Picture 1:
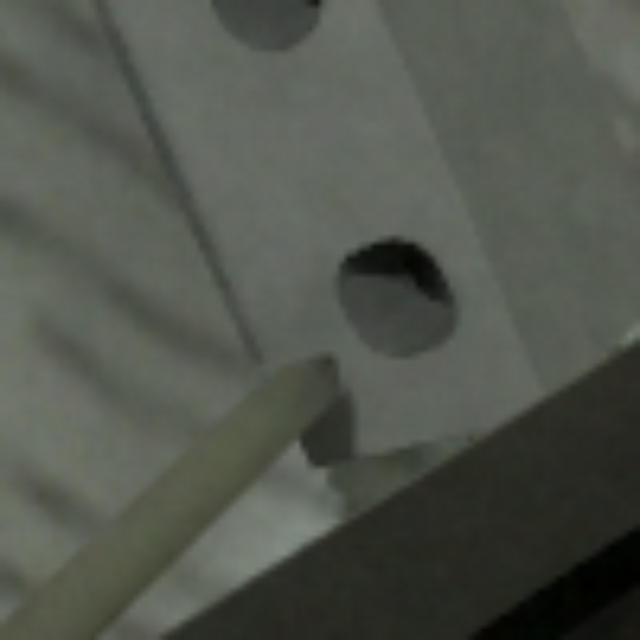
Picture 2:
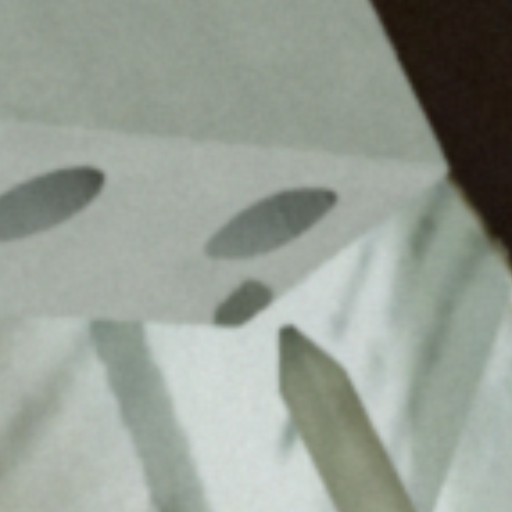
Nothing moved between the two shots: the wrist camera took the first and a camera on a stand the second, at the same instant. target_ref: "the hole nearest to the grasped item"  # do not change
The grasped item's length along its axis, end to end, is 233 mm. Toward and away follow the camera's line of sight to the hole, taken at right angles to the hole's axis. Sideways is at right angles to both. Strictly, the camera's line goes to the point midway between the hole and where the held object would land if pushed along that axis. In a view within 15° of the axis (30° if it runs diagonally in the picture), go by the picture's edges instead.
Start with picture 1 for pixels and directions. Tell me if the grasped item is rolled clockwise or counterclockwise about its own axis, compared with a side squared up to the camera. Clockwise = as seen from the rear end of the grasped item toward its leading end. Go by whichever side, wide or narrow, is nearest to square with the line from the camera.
clockwise

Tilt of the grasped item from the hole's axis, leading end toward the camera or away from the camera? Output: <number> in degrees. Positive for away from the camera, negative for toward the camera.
1

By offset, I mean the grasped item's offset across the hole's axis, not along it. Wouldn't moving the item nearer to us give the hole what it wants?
Yes

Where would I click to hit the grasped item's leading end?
(331, 359)

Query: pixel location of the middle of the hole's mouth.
(396, 299)

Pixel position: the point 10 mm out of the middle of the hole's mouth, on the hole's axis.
(347, 343)

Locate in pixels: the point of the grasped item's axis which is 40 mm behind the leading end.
(121, 562)

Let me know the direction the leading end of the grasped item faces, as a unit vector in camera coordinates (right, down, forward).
[0.54, -0.38, 0.75]

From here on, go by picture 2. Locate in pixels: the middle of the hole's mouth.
(270, 224)

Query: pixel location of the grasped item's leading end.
(285, 327)

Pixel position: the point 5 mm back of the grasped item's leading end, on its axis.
(311, 379)

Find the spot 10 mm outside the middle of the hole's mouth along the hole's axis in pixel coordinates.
(319, 331)

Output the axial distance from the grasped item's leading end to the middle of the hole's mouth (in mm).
7.2 mm

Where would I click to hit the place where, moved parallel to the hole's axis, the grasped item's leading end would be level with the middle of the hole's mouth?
(250, 250)

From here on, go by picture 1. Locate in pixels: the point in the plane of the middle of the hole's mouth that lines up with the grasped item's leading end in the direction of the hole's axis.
(366, 328)

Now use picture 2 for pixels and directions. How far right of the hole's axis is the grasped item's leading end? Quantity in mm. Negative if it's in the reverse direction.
-2.4

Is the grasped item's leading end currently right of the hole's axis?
no
